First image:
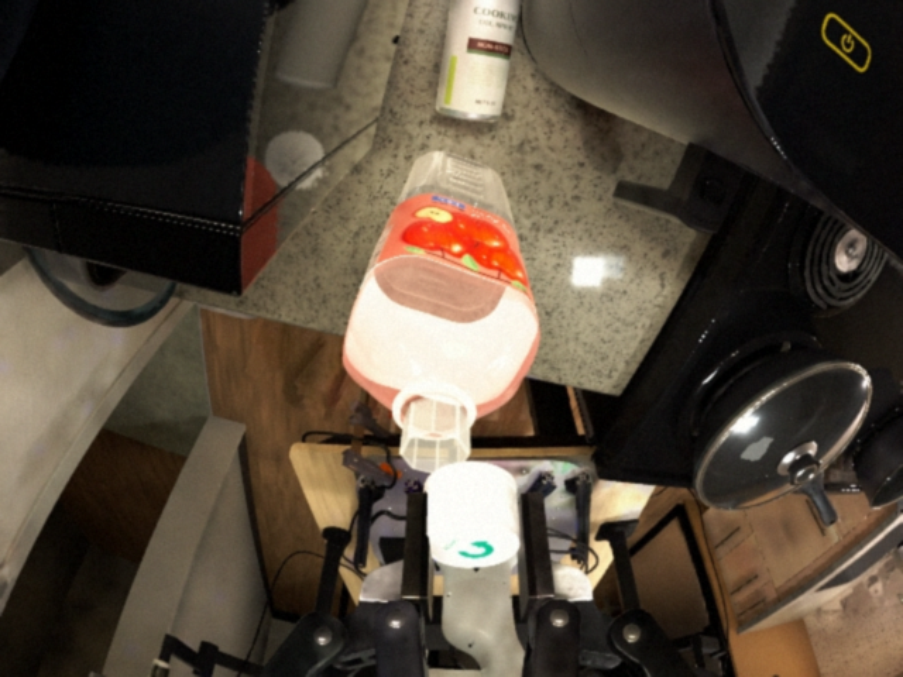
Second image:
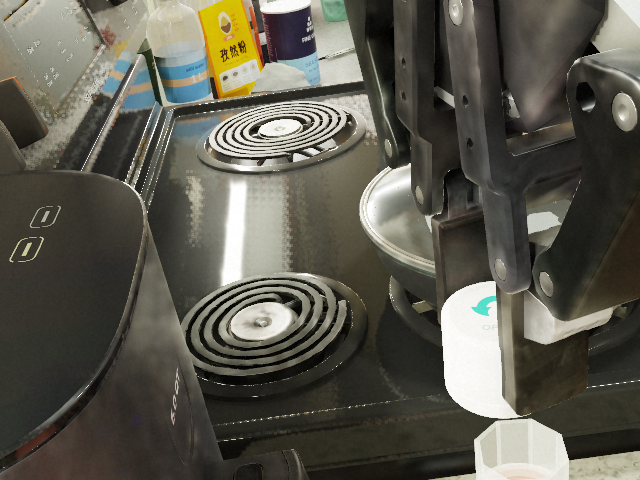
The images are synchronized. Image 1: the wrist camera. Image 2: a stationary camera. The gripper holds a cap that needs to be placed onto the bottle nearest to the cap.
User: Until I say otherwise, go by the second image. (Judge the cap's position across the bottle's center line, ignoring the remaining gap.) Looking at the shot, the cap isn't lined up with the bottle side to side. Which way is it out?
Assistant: Left

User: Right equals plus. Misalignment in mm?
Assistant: -4.8 mm

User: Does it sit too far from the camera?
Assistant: Yes.

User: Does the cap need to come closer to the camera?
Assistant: Yes.
